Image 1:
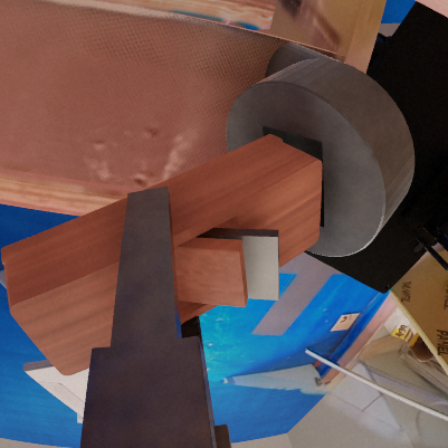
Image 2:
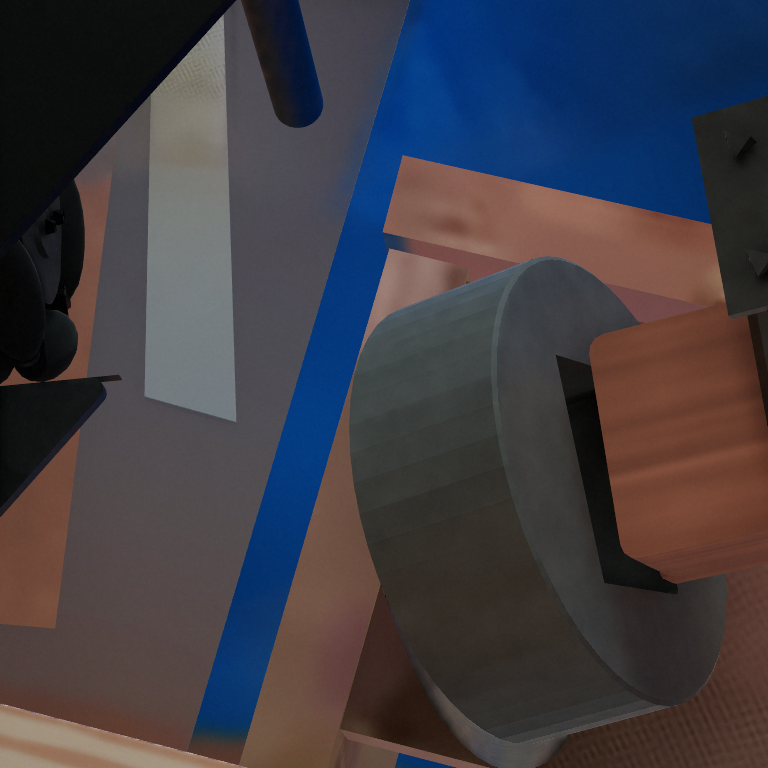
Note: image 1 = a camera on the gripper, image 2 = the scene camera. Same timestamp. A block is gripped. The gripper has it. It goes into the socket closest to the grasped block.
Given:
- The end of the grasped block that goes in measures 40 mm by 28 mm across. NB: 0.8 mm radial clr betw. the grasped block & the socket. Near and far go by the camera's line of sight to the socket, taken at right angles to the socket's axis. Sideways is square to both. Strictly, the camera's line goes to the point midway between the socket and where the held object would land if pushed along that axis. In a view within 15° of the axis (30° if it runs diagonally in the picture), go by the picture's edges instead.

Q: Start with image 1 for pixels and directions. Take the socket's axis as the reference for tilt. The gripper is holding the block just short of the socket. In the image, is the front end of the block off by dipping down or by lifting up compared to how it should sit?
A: down

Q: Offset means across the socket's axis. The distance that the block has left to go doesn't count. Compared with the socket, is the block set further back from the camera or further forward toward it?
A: Further forward

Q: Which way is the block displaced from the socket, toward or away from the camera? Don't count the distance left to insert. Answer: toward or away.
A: toward

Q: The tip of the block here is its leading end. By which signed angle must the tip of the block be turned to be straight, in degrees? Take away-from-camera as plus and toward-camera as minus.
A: +4.2°

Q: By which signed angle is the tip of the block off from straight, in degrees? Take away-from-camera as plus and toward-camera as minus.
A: -4.2°

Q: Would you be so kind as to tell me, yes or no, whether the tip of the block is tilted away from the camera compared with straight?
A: No

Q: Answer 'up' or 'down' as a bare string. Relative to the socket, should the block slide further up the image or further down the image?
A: up

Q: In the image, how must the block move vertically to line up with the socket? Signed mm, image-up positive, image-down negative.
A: +4 mm

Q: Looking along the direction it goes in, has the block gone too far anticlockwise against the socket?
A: No
